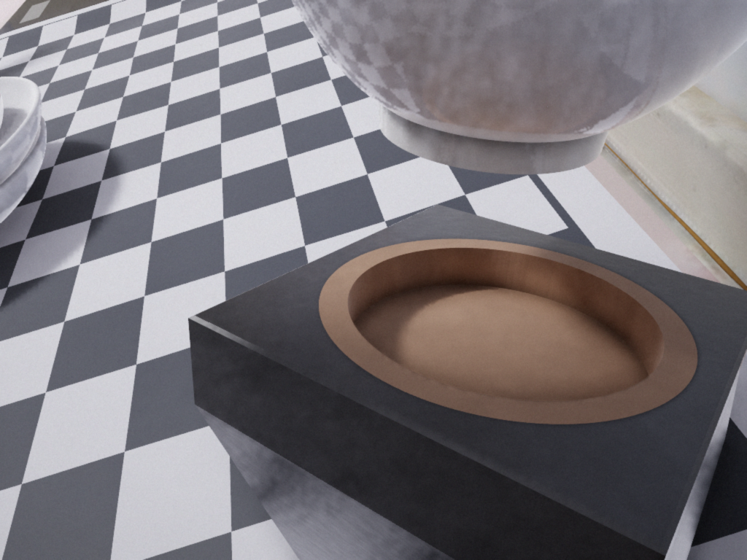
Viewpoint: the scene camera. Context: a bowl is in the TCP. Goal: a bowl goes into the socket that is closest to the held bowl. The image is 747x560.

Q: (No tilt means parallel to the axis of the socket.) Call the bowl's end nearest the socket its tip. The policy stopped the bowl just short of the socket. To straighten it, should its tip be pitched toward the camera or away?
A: Its tip should be pitched toward the camera.

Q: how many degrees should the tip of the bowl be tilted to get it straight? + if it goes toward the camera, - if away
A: +7°
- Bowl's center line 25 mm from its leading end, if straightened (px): (504, 17)
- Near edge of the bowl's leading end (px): (478, 173)
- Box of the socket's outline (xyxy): [348, 247, 664, 400]
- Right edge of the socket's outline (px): (661, 332)
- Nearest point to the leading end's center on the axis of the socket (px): (524, 163)
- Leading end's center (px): (488, 131)
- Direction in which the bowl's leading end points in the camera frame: [-0.06, 0.84, 0.54]

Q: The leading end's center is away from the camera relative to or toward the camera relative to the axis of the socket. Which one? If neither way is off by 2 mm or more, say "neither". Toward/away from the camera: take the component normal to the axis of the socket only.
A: Away

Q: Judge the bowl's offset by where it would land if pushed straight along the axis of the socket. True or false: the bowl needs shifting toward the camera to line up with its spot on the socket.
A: True

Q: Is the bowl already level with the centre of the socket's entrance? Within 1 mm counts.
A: No
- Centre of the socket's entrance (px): (500, 308)
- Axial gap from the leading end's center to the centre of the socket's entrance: 32.4 mm
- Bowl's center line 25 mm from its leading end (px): (506, 19)
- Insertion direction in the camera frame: [-0.06, 0.90, 0.44]

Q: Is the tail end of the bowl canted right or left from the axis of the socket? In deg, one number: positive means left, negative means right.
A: -1

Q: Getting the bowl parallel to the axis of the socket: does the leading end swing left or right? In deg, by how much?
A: Right, 1 deg
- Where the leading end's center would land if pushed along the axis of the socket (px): (471, 257)
